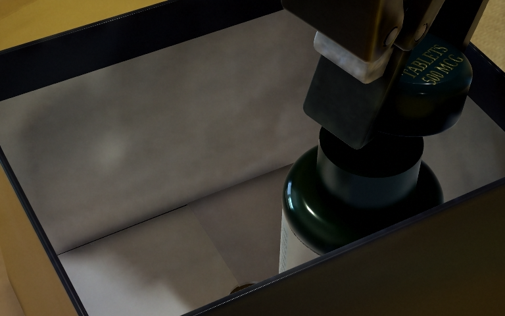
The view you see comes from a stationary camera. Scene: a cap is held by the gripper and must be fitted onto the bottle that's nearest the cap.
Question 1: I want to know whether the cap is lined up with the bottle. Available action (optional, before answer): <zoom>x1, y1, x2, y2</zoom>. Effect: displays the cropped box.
<zoom>255, 0, 505, 250</zoom>
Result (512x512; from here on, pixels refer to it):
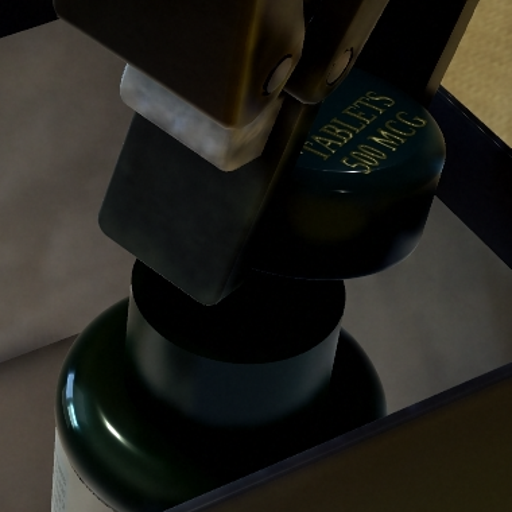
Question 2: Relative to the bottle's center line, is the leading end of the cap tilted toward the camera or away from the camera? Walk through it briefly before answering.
Leading end at (287, 205)
10 mm back along its center line: (301, 146)
If it were straight, that would be at (295, 153)
The difference has a component of 8.7 px away from the camera
At about 4.54 px/mm, that's 8.7 / 4.54 = 1.9 mm
Its top leans asin(1.9 / 10) = 11° that way, so its leading end points toward the camera
So: toward
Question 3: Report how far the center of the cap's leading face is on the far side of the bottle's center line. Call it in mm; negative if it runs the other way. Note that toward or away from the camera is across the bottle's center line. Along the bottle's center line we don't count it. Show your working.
Leading end at (287, 205), bottle at (238, 285)
Gap along the axis ≈ 5.4 mm
Pushed straight on, it lands at (282, 233)
Its miss has a component of 58.5 px away from the camera
Scale that way ≈ 4.71 px/mm
Offset = 58.5 / 4.71 = 12.4 mm
So: 12.4
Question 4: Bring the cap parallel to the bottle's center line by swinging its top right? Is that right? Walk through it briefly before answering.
Leading end at (287, 205)
10 mm back along its center line: (301, 146)
If it were straight, that would be at (295, 153)
The difference has a component of 4.6 px right
At about 7.1 px/mm, that's 4.6 / 7.1 = 0.6 mm
Its top leans asin(0.6 / 10) = 3° that way, so its leading end points left
So: no
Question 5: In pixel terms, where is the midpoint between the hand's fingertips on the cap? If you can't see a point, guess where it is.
(251, 205)
